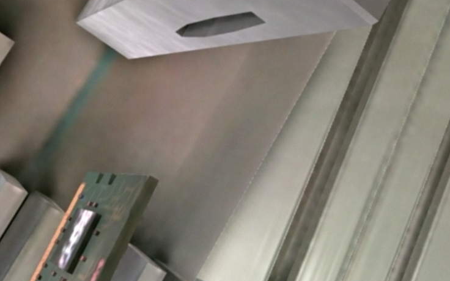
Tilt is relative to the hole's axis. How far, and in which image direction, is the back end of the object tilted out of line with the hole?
4° to the right
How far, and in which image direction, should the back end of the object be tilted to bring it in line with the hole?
4° to the left
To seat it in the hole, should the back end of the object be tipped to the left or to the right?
left
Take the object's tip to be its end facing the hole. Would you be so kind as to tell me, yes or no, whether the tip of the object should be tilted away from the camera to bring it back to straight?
No
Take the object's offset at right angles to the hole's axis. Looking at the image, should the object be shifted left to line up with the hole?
No
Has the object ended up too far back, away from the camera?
Yes
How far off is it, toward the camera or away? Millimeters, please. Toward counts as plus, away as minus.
-4.2 mm
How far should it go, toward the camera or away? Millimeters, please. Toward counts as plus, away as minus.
+4.2 mm
